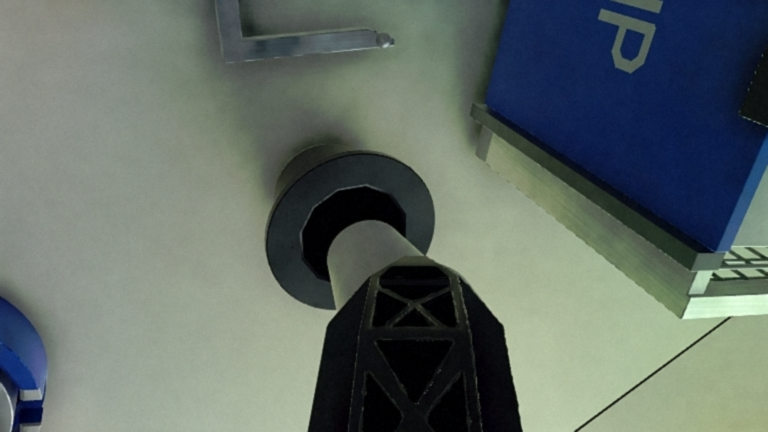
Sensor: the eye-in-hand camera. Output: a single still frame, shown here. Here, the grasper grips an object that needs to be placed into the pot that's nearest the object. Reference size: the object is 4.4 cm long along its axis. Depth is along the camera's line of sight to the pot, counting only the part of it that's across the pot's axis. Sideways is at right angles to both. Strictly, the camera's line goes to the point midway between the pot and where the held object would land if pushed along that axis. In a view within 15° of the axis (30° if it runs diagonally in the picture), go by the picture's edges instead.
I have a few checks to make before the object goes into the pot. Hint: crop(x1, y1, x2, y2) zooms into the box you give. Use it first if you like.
crop(250, 130, 460, 340)
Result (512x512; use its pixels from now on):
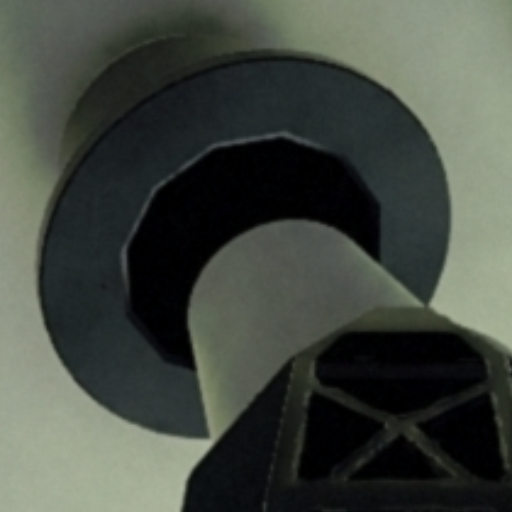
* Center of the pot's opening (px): (254, 259)
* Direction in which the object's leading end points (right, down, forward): [-0.30, -0.44, 0.84]

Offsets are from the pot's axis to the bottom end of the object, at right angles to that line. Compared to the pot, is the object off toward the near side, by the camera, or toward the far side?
Toward the near side, 5.2 mm.

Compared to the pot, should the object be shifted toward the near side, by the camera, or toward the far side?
Toward the far side, 5.2 mm.
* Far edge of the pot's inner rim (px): (312, 347)
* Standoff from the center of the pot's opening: 17.4 mm
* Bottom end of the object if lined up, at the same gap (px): (304, 335)
